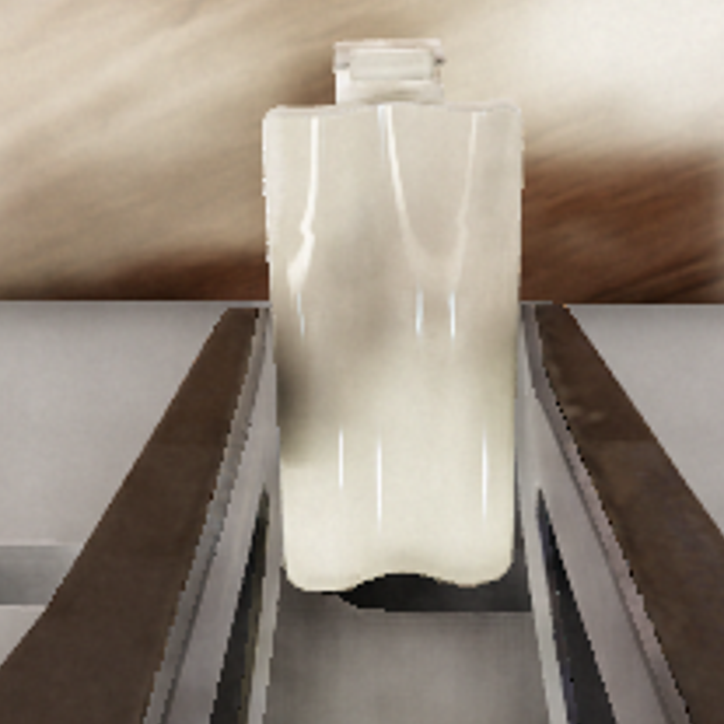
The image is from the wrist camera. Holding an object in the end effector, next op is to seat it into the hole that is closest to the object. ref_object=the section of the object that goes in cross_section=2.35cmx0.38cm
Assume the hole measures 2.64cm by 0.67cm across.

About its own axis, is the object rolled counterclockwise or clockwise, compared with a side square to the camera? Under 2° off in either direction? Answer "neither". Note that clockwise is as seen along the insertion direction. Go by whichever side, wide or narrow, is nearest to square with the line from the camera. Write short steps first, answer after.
Across its leading end, its midline runs from (321, 587) to (475, 579)
Square to the camera, that would run from (321, 582) to (476, 585)
So it's rolled about 4° counterclockwise
Final answer: counterclockwise

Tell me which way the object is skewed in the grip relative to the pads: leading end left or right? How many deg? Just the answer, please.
0°

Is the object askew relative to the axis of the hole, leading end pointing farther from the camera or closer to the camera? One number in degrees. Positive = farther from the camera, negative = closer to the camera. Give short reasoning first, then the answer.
If it were straight, the object would be seen about 36° from end-on
It's seen about 37° from end-on
Its rear end leans 37 - 36 = 1° farther from the camera, so its leading end points closer to the camera
Final answer: -1

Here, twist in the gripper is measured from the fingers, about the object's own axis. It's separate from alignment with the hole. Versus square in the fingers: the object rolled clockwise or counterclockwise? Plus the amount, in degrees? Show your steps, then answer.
Across its leading end, its midline runs from (321, 587) to (475, 579)
Square in the fingers, that would run from (321, 584) to (476, 583)
So it's rolled about 3° counterclockwise
Final answer: counterclockwise, 3°

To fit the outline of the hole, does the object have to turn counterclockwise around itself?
no

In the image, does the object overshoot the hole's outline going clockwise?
No.

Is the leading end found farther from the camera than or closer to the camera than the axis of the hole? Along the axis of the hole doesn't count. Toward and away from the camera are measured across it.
closer

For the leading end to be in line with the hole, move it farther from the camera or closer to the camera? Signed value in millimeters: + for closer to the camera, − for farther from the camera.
-3.3

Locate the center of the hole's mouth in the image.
(452, 579)

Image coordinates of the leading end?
(398, 583)

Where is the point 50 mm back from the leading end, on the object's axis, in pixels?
(393, 166)

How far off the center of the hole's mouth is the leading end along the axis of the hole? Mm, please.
3.3 mm

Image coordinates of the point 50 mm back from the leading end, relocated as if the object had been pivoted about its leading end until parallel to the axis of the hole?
(394, 171)

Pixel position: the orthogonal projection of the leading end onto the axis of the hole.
(453, 556)

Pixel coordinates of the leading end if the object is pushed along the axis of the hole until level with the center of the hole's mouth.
(399, 607)
